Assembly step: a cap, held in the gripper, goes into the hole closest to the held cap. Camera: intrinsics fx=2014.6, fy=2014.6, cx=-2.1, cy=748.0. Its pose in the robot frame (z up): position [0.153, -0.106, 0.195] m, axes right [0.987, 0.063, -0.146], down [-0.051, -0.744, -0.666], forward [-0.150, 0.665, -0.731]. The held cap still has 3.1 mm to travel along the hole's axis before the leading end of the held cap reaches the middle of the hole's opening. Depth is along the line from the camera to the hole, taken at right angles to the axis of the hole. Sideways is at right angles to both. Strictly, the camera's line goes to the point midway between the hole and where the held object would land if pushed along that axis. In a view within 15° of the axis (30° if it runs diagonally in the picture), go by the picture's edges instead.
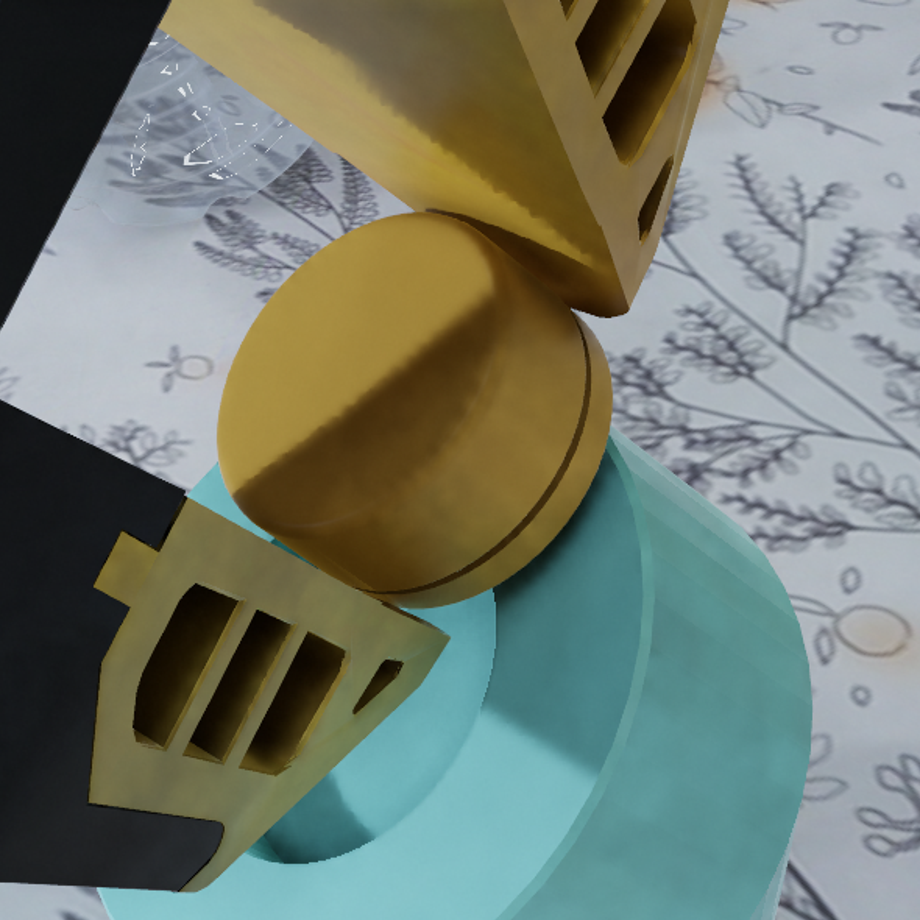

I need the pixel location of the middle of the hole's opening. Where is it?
[328, 675]
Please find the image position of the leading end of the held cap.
[460, 452]
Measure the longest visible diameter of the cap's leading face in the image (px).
352
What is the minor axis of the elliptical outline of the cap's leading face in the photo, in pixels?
242
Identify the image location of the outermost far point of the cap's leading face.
[358, 398]
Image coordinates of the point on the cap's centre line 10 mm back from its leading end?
[392, 402]
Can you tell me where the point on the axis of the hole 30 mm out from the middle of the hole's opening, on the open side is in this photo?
[98, 549]
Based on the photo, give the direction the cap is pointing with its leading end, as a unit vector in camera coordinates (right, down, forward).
[0.71, 0.33, 0.62]
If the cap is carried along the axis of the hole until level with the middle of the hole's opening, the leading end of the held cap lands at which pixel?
[480, 466]
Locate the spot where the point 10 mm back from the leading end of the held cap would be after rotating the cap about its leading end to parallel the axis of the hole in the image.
[390, 403]
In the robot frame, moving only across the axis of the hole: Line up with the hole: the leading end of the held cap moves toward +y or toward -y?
-y
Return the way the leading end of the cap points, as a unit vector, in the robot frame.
[0.59, 0.21, -0.78]
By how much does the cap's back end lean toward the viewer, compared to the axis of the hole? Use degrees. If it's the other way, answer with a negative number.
0
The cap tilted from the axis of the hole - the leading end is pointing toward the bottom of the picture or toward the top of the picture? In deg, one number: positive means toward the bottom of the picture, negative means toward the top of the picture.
+1
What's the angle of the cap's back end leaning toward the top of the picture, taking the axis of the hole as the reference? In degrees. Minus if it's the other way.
+1
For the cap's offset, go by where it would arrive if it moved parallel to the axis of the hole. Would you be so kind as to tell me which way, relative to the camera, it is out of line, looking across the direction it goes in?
Toward the camera
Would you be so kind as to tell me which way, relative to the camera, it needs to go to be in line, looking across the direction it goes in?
Away from the camera
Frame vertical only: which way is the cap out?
Toward the top
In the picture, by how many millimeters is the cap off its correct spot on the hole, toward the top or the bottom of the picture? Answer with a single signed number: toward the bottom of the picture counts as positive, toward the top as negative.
-22.6 mm
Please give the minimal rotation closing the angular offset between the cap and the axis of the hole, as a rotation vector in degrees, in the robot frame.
[0, -1, 0]
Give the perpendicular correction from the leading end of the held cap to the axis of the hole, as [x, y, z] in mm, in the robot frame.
[-14.1, -10.7, -14.2]
